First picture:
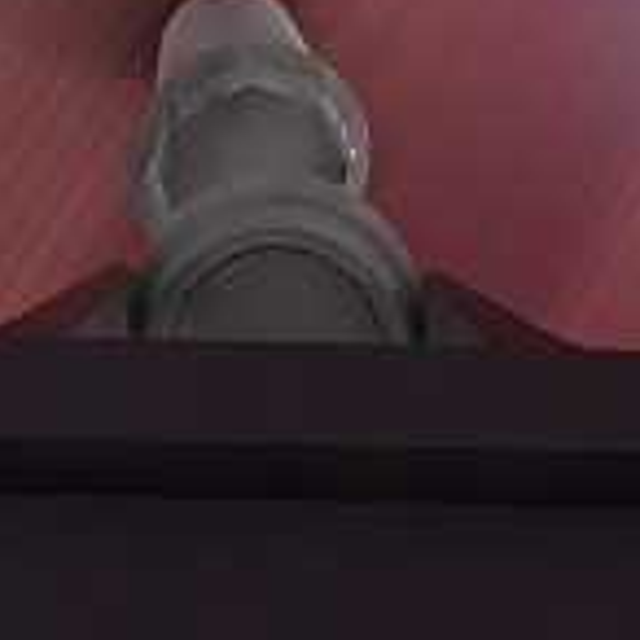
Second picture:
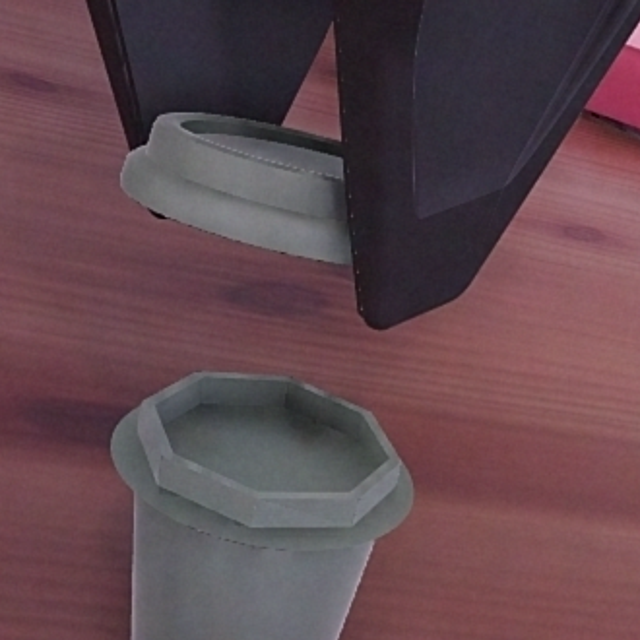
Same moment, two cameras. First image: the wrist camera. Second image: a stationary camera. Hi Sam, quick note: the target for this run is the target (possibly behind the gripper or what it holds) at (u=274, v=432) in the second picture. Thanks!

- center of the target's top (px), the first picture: (254, 179)
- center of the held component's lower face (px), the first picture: (276, 327)
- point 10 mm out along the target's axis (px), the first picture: (263, 224)
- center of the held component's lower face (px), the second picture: (298, 220)
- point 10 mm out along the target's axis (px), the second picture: (289, 357)
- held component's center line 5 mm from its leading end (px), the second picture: (306, 173)
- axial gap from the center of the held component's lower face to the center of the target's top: 26.4 mm
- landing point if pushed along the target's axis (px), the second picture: (258, 432)
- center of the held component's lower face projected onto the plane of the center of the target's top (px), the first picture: (251, 193)
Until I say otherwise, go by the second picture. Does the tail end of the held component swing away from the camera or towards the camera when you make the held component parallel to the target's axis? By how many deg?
9° towards
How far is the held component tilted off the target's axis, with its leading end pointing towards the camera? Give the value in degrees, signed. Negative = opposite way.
+9
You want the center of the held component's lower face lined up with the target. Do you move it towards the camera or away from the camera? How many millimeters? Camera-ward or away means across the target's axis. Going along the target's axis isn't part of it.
0.9 mm away
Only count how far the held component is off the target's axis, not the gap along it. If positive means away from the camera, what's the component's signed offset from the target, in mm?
-0.9 mm
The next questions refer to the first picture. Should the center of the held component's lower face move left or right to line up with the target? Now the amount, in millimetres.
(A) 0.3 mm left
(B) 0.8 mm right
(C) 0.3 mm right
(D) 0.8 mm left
B
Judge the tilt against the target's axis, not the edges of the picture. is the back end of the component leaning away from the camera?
no
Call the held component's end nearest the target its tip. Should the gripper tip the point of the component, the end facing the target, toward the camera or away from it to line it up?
Toward the camera
